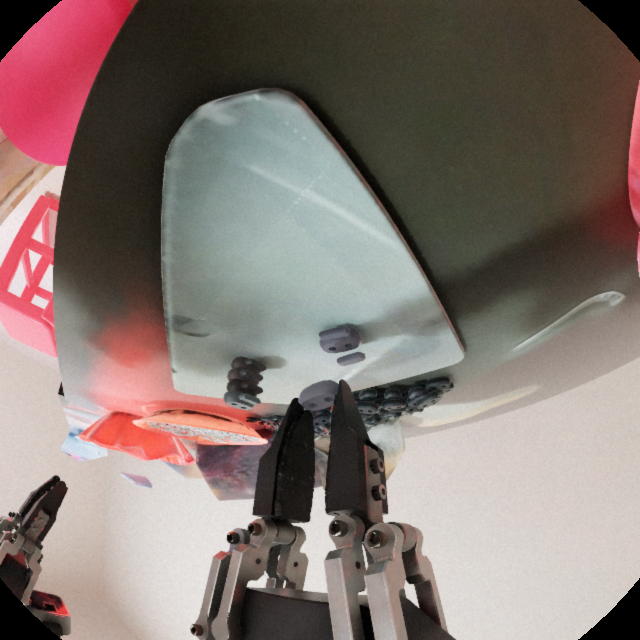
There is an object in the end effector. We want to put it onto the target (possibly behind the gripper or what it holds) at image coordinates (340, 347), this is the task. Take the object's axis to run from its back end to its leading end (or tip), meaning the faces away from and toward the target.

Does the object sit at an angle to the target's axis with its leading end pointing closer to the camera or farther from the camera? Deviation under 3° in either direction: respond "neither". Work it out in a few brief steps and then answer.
If it were straight, the object would be seen about 72° from end-on
It's seen about 58° from end-on
Its back end leans 72 - 58 = 14° closer to the camera, so its leading end points farther from the camera
Answer: Farther

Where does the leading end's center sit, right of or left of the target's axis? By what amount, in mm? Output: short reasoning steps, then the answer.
Leading end at (320, 389), target at (340, 347)
Gap along the axis ≈ 23.0 mm
Pushed straight on, it lands at (319, 346)
Its miss has a component of 20.6 px left
Scale that way ≈ 1.95 px/mm
Offset = 20.6 / 1.95 = 10.6 mm
Answer: 10.6 mm left

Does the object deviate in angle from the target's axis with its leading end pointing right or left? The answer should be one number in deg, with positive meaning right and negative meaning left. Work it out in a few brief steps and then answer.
Leading end at (320, 389)
10 mm back along its center line: (320, 407)
If it were straight, that would be at (320, 409)
The difference has a component of 0.1 px right
At about 2.18 px/mm, that's 0.1 / 2.18 = 0.0 mm
Its back end leans asin(0.0 / 10) = 0° that way
Answer: 0

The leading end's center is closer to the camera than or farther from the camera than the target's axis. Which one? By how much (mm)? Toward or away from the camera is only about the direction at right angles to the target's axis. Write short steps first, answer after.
Leading end at (320, 389), target at (340, 347)
Gap along the axis ≈ 23.0 mm
Pushed straight on, it lands at (319, 346)
Its miss has a component of 1.3 px closer to the camera
Scale that way ≈ 0.88 px/mm
Offset = 1.3 / 0.88 = 1.5 mm
Answer: 1.5 mm closer
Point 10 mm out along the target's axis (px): (341, 365)
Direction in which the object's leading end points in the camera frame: [0.00, -0.69, 0.72]
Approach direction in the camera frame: [-0.01, -0.85, 0.53]
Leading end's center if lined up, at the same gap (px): (342, 389)
